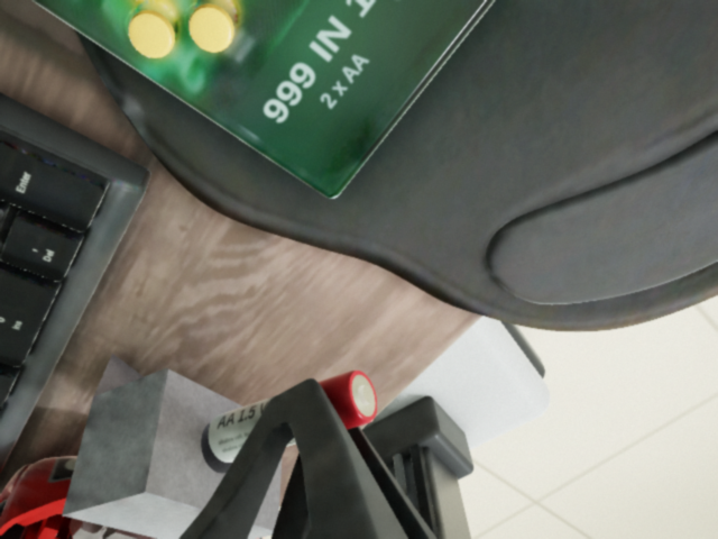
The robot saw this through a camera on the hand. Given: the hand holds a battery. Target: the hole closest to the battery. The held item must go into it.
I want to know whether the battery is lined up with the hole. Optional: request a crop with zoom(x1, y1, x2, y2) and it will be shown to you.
zoom(110, 289, 360, 539)
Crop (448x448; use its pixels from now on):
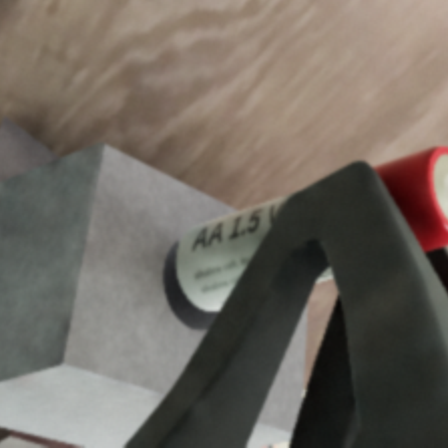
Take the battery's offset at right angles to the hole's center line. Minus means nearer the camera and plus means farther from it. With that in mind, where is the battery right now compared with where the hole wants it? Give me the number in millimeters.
-6.7 mm
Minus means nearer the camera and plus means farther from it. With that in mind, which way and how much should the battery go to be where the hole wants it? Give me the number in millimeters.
+6.7 mm
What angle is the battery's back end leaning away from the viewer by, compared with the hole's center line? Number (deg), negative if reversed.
-1
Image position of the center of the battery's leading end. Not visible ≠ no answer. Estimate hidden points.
[205, 268]
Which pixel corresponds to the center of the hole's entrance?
[197, 282]
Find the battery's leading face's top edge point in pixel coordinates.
[194, 225]
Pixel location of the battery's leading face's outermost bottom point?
[215, 311]
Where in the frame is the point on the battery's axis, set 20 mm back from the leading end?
[299, 238]
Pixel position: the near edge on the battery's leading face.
[174, 277]
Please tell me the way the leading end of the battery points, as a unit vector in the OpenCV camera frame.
[-0.83, 0.35, 0.43]
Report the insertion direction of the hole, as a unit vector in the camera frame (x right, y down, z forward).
[-0.84, 0.35, 0.42]
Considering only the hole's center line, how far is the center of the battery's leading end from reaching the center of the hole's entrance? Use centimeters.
0.84 cm
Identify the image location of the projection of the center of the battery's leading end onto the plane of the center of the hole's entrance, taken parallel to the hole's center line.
[167, 279]
